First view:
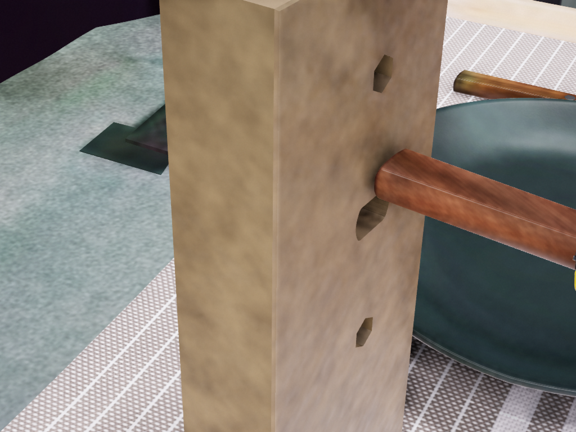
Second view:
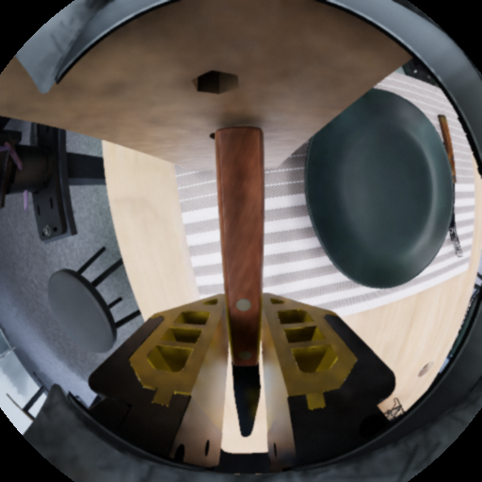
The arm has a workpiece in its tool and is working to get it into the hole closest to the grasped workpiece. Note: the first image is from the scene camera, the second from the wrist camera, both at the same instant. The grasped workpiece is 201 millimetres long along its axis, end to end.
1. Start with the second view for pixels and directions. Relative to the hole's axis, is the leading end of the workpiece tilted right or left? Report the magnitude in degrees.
0°

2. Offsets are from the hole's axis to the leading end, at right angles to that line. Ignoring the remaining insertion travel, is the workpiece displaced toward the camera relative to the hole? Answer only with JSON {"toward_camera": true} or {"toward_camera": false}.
{"toward_camera": true}

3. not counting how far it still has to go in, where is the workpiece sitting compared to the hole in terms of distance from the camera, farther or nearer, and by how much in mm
nearer, 12 mm
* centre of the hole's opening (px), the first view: (372, 213)
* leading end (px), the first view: (384, 170)
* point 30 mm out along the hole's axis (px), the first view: (473, 252)
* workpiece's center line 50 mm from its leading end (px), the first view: (562, 233)
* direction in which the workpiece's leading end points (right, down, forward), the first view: [-0.82, -0.33, 0.46]
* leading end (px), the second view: (238, 126)
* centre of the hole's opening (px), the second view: (231, 135)
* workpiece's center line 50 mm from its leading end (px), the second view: (243, 268)
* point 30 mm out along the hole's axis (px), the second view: (233, 208)
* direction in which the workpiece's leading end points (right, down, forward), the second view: [-0.03, -0.97, -0.23]
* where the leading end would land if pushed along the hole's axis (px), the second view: (238, 125)
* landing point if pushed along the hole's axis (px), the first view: (382, 169)

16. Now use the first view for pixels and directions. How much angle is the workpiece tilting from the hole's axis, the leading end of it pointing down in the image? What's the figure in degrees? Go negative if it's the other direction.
0
